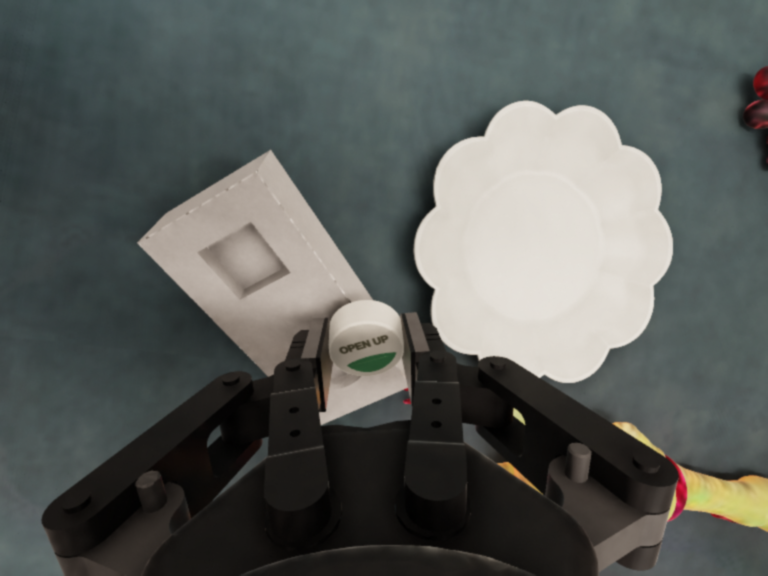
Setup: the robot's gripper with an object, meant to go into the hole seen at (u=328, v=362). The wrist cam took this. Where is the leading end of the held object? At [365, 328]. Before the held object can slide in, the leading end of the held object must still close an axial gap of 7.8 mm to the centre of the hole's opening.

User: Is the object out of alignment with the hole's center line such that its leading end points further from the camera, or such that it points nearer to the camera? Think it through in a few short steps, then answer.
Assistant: If it were straight, the object would be seen about 38° from end-on
It's seen about 42° from end-on
Its tail end leans 42 - 38 = 4° further from the camera, so its leading end points nearer to the camera
=> Nearer
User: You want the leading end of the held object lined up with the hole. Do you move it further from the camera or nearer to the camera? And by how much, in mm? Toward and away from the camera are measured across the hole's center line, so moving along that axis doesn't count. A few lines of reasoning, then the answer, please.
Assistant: Leading end at [365, 328], hole at [328, 362]
Gap along the axis ≈ 7.8 mm
Pushed straight in, it lands at [365, 317]
Its miss has a component of 44.5 px nearer to the camera
Scale that way ≈ 1.69 px/mm
Offset = 44.5 / 1.69 = 26.3 mm
=> Further, 26.3 mm
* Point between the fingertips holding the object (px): [366, 342]
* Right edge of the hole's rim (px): [367, 362]
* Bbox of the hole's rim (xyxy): [289, 331, 367, 389]
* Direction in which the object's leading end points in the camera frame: [-0.06, -0.59, 0.81]
